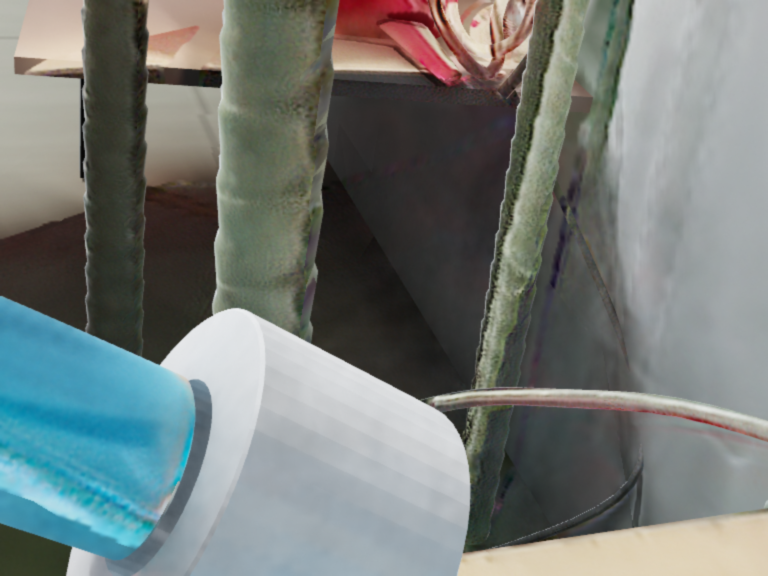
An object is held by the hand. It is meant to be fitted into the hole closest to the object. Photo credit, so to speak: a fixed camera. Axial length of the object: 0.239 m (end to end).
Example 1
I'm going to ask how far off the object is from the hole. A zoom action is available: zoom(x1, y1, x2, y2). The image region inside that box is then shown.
zoom(0, 186, 390, 576)
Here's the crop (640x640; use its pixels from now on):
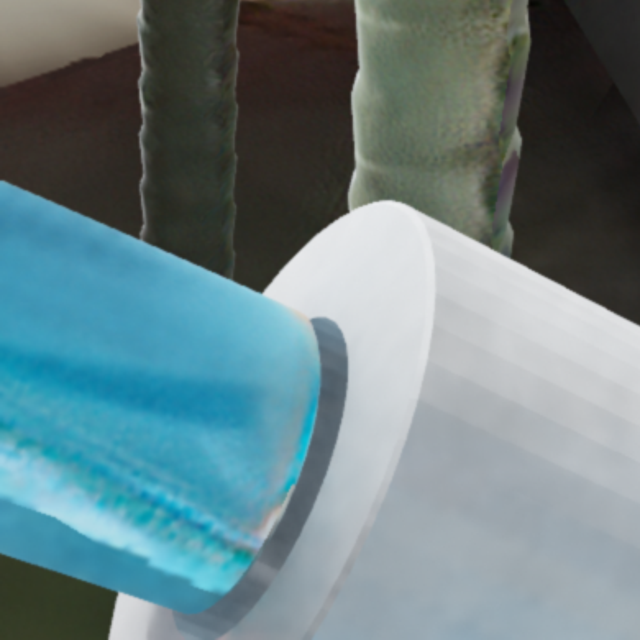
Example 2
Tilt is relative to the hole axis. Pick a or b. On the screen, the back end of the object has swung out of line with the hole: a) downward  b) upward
a
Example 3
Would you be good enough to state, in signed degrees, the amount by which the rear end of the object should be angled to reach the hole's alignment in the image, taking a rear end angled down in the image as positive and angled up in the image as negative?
-3°
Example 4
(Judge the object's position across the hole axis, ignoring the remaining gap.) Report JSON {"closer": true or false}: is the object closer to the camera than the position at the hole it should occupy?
{"closer": false}
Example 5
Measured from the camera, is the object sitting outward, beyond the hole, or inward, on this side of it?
Outward
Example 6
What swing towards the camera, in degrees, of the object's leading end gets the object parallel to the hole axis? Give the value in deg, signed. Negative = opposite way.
+1
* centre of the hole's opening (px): [257, 475]
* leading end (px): [249, 460]
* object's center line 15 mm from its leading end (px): [130, 416]
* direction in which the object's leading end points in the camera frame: [0.80, 0.39, 0.45]
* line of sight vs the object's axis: 70°
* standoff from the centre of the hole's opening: 1 mm
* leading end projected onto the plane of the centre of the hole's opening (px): [258, 464]
